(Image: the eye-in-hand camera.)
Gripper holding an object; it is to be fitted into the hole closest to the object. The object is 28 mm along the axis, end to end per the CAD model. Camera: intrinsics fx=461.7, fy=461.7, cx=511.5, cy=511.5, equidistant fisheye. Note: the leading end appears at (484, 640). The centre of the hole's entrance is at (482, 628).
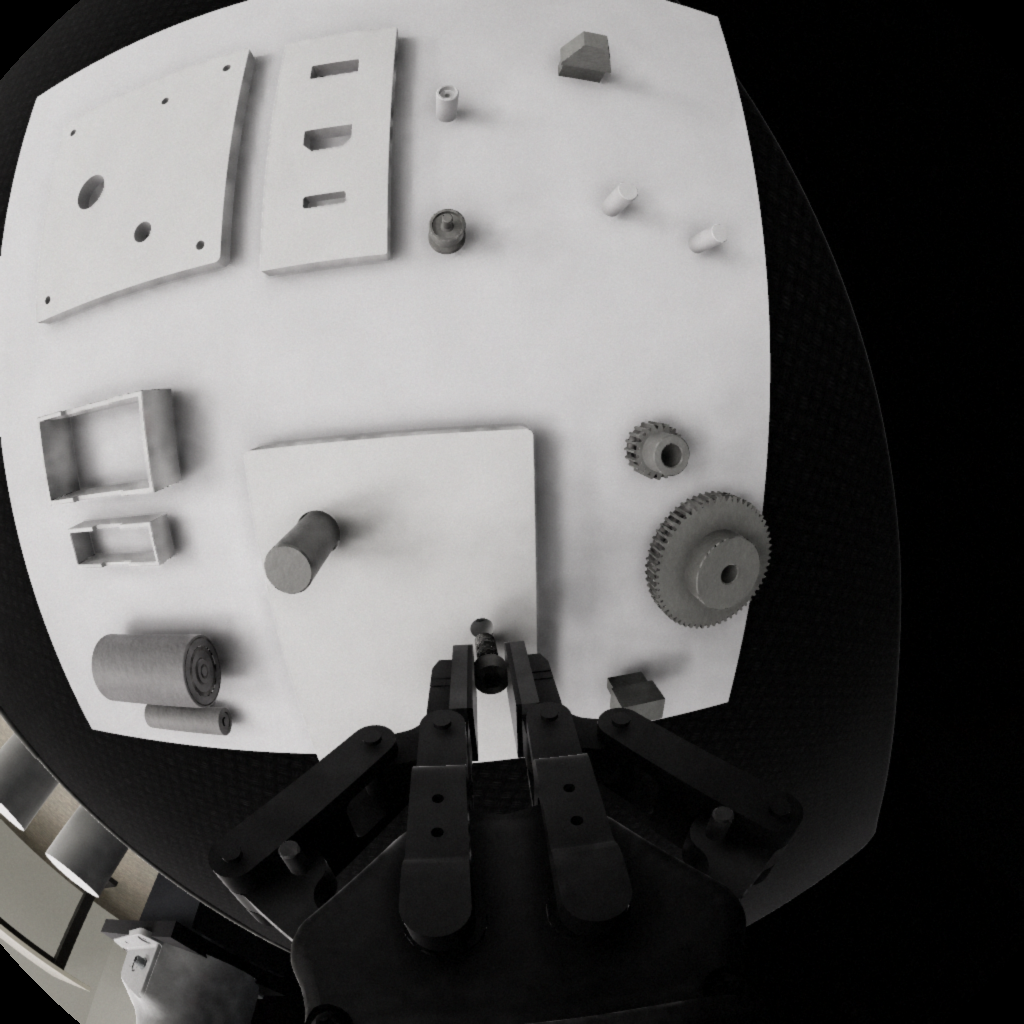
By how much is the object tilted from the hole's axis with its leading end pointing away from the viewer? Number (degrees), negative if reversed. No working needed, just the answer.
+1

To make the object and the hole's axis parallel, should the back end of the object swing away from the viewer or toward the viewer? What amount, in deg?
1 degree away
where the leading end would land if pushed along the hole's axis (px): (484, 640)
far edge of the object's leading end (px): (486, 649)

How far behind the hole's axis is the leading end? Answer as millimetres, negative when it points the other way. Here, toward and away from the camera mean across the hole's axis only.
+5.5

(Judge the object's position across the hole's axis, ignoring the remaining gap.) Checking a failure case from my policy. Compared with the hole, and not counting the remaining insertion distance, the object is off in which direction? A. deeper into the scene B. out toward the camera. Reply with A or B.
A
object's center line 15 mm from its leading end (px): (488, 660)
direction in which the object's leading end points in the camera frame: [-0.14, -0.24, 0.96]
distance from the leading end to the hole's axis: 5.5 mm
